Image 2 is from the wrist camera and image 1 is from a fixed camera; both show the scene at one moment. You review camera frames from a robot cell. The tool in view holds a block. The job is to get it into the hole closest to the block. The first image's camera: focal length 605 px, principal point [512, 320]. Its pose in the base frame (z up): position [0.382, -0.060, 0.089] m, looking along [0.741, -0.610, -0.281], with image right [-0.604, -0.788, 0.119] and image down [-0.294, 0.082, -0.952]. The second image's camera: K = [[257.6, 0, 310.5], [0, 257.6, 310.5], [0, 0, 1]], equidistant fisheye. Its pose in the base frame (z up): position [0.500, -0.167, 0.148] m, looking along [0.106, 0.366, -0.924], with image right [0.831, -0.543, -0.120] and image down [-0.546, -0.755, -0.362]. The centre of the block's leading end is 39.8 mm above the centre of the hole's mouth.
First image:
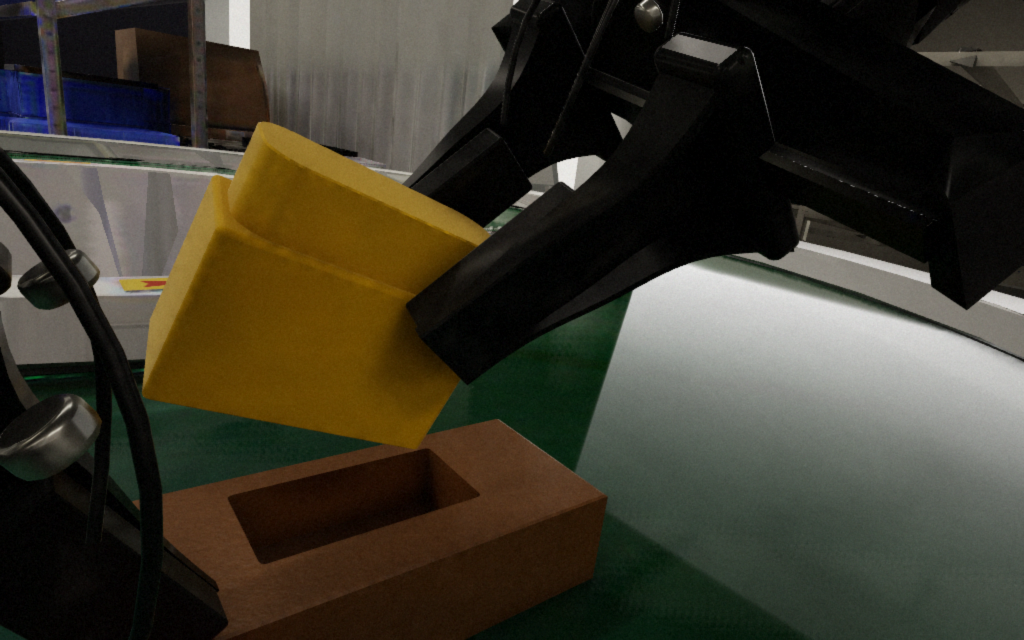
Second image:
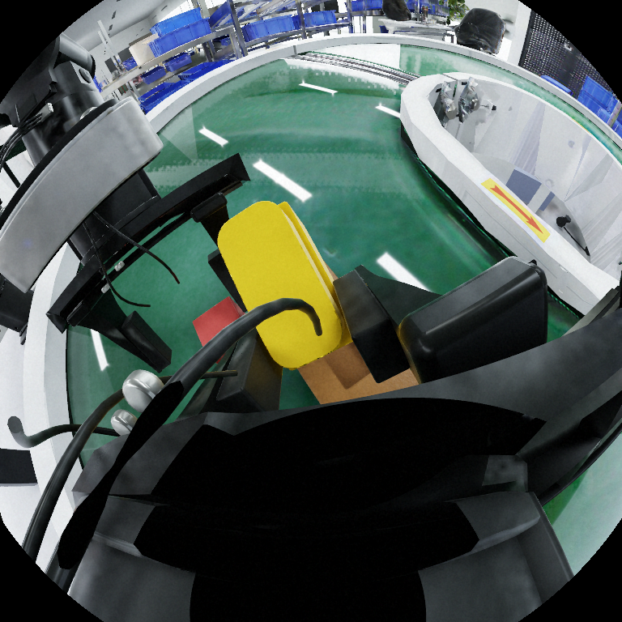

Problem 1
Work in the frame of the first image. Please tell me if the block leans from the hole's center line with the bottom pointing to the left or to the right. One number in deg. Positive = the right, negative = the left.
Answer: -22.9

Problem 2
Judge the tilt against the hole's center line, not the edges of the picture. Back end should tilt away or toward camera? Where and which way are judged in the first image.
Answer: away

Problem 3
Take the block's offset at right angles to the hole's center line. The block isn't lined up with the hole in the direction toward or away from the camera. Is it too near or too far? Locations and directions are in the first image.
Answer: Too near

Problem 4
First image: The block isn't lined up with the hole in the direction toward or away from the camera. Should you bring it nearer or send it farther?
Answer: Farther

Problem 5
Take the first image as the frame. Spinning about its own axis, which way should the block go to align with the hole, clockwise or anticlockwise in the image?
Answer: It should go anticlockwise.

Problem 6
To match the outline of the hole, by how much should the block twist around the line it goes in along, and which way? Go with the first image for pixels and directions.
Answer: Anticlockwise, 8.9°.

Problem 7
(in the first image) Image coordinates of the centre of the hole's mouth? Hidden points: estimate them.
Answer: [359, 496]

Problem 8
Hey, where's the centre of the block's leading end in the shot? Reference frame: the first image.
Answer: [290, 387]

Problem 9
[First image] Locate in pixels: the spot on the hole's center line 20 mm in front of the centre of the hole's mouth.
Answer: [363, 434]

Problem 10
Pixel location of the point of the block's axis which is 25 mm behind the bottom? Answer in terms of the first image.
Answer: [335, 302]

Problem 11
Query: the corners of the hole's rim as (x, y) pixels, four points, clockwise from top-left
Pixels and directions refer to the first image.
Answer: [226, 496], [428, 447], [482, 495], [260, 565]

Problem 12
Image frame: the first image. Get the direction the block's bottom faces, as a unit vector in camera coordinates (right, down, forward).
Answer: [-0.51, 0.82, 0.27]

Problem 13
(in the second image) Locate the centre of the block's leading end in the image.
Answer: [305, 287]

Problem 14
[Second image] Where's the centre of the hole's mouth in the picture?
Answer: [337, 335]

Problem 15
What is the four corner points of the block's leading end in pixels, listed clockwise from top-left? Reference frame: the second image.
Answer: [255, 252], [303, 224], [358, 327], [306, 352]

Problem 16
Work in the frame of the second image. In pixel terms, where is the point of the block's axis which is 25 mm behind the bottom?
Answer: [294, 285]

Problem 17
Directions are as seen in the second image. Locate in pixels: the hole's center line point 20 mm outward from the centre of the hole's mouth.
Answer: [337, 326]

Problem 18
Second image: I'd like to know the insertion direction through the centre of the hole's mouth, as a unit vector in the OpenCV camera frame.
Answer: [0.12, 0.36, 0.92]

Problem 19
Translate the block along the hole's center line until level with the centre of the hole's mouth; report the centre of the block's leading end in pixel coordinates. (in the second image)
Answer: [313, 313]

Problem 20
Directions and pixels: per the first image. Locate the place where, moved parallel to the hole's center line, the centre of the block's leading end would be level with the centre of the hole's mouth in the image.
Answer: [287, 527]

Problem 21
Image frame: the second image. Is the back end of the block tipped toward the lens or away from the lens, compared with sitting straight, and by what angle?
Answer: Toward the lens, 23.1°
